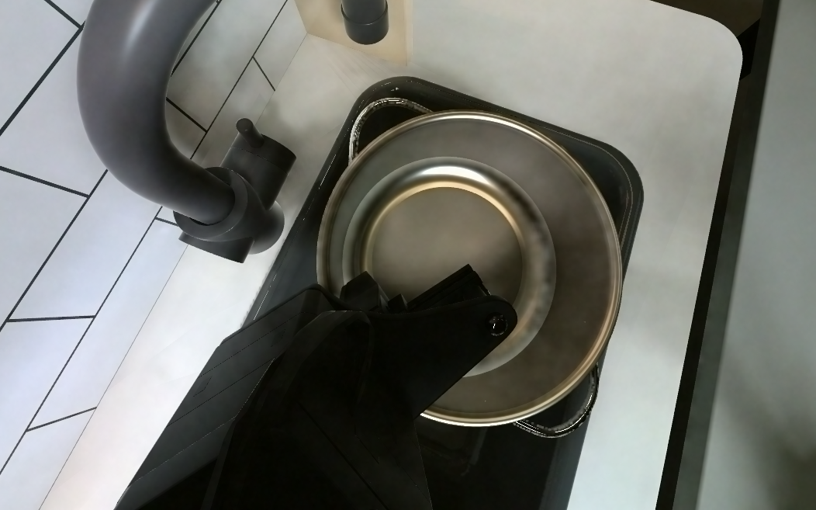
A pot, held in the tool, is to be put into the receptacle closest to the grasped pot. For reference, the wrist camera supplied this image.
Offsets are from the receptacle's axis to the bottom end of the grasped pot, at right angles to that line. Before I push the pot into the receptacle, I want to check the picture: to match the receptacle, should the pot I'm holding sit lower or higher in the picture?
lower
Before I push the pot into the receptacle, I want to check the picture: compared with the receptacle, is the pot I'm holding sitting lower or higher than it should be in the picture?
higher
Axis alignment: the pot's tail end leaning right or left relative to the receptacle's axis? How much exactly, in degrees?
Right, 7.1 degrees
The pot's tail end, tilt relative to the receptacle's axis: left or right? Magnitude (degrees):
Right, 7.1 degrees
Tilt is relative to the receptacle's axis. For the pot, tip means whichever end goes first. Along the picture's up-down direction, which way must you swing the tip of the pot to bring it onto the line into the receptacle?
Downward
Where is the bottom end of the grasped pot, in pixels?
(448, 260)
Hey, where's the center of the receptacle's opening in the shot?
(436, 294)
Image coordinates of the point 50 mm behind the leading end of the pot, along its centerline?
(475, 253)
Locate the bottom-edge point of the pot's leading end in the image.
(450, 358)
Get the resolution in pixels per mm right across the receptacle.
1.9
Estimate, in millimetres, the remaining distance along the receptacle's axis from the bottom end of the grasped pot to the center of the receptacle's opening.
Hard to tell when looking along the axis: probably 2 to 23 mm. A side view would help.
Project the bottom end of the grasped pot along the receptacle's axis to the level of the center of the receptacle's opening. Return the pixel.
(447, 262)
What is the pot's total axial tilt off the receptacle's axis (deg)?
7.5 degrees
